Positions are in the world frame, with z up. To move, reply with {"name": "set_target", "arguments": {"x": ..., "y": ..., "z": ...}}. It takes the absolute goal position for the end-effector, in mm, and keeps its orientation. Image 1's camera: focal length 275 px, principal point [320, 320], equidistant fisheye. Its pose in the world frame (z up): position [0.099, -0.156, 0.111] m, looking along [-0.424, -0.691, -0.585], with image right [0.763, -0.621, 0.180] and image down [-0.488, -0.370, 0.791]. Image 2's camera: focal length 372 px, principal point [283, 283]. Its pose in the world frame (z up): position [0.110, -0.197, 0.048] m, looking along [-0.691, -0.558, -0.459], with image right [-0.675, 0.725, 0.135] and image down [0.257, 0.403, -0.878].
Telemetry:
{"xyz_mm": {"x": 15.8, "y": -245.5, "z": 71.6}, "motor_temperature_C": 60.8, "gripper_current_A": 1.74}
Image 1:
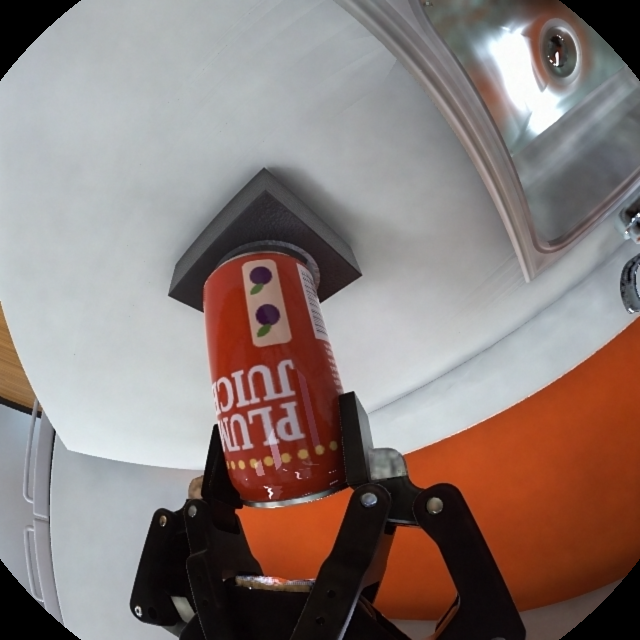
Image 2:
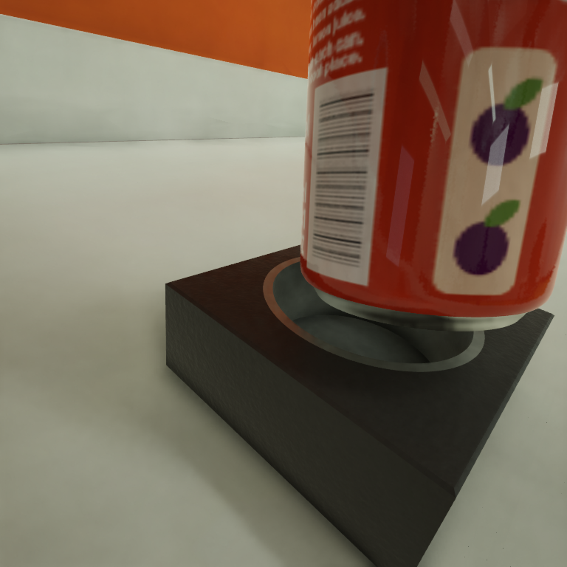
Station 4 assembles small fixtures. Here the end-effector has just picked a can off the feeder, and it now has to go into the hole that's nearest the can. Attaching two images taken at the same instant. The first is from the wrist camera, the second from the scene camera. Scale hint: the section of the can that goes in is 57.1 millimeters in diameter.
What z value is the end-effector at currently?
71.6

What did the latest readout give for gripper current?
1.74 A

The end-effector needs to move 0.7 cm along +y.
{"name": "set_target", "arguments": {"x": 15.8, "y": -238.5, "z": 71.6}}
